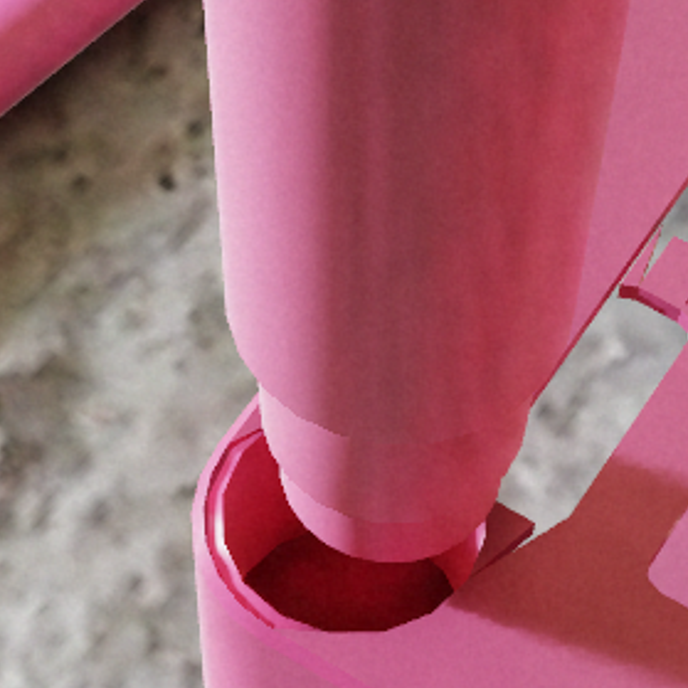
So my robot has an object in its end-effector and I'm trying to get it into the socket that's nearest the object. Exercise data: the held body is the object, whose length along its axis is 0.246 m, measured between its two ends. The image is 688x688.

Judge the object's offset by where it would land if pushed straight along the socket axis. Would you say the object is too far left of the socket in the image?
No
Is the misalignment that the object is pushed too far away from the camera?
Yes
